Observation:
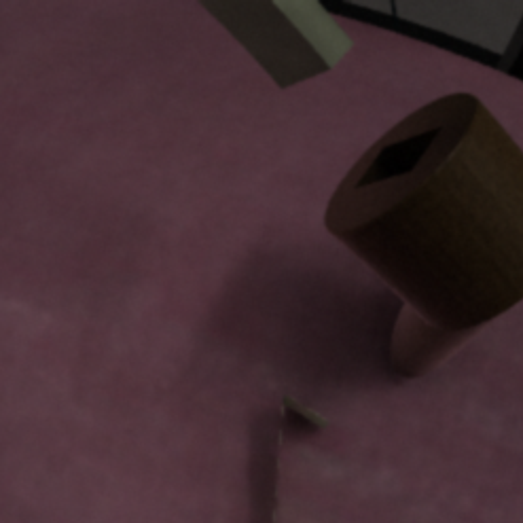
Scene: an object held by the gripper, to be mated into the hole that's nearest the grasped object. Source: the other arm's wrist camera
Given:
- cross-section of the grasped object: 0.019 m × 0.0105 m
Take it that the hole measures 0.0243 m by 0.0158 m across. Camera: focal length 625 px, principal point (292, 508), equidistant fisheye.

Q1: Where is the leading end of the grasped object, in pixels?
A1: (316, 66)
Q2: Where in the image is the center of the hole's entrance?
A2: (396, 158)
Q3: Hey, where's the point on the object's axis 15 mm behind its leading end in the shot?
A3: (271, 19)
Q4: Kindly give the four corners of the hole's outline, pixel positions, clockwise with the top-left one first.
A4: (383, 147), (443, 126), (411, 171), (353, 189)
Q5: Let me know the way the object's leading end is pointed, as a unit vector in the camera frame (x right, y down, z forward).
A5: [0.65, 0.42, 0.63]
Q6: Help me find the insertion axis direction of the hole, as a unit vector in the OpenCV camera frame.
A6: [0.73, 0.46, 0.51]
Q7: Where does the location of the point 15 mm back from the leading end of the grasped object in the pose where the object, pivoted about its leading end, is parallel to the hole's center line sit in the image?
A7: (266, 23)
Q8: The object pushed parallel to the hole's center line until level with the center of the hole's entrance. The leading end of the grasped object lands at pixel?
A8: (406, 151)
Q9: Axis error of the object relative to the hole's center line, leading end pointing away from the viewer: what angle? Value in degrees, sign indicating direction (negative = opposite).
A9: 7
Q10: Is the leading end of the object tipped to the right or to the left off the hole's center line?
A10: Left
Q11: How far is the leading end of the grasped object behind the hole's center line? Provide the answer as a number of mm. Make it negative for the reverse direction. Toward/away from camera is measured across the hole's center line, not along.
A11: -1.2
